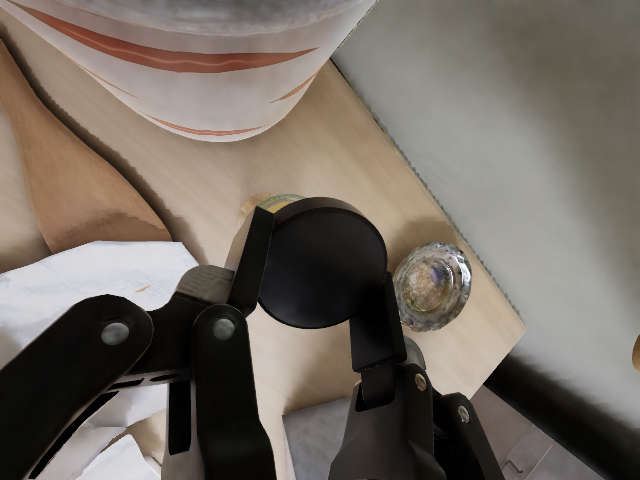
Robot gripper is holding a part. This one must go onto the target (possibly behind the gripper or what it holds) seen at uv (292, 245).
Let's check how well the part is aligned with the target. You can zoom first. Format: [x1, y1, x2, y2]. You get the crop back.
[150, 140, 370, 360]
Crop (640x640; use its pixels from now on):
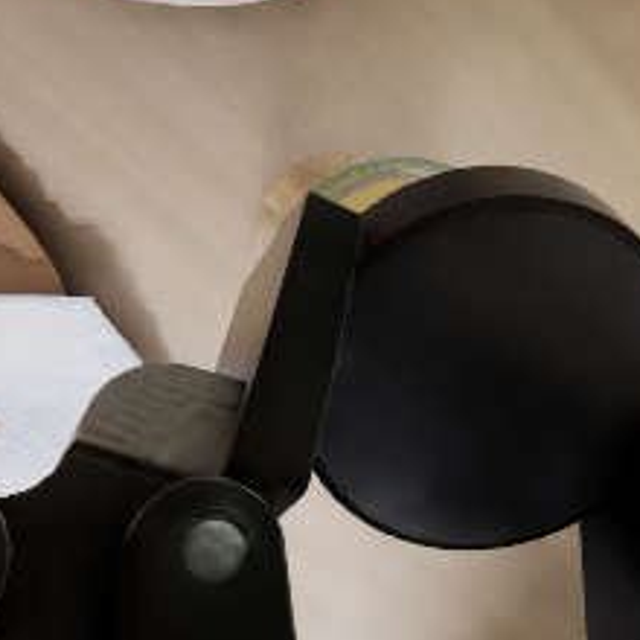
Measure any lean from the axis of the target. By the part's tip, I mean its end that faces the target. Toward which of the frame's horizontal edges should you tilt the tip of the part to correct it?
Toward the bottom edge
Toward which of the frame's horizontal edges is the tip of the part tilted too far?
Toward the top edge
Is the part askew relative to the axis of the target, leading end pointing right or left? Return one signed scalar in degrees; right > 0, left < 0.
+4
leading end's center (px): (483, 346)
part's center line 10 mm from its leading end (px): (499, 383)
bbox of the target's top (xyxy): [272, 167, 544, 437]
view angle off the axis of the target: 17°
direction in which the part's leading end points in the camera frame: [-0.22, -0.41, 0.89]
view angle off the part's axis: 31°
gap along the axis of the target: 25.4 mm
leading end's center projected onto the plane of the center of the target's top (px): (439, 309)
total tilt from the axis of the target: 14°
